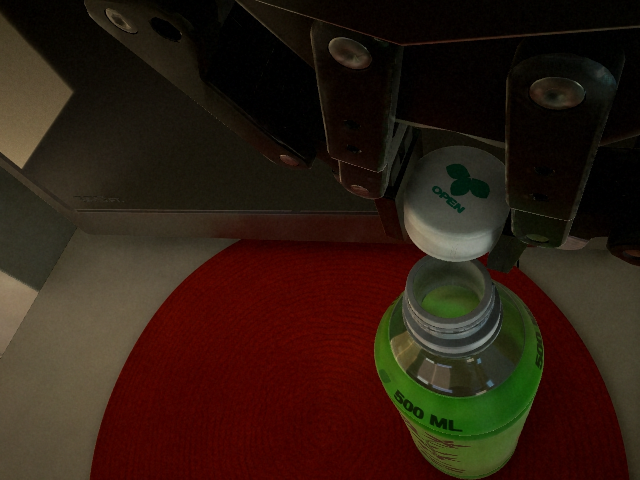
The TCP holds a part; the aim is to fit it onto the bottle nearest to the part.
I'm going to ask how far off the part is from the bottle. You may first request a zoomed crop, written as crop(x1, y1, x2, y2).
crop(290, 80, 580, 370)
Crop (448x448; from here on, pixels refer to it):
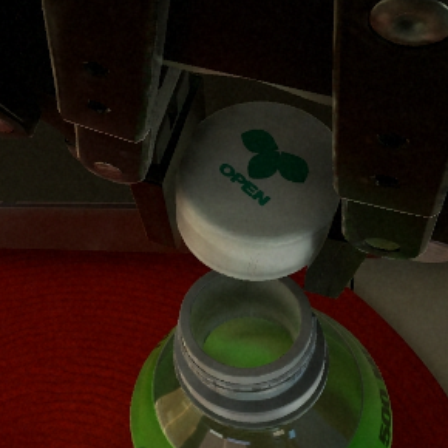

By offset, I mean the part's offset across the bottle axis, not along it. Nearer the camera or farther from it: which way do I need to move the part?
Nearer the camera.

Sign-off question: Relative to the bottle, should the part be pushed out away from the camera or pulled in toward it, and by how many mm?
In toward the camera, 18 mm

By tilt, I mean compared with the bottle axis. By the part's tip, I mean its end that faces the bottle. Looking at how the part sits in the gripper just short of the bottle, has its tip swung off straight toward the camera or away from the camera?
Its tip has swung 7.8° away from the camera.
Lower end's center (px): (252, 212)
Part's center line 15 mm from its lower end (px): (259, 174)
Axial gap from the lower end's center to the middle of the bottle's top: 10 mm
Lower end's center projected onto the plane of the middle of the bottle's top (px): (254, 238)
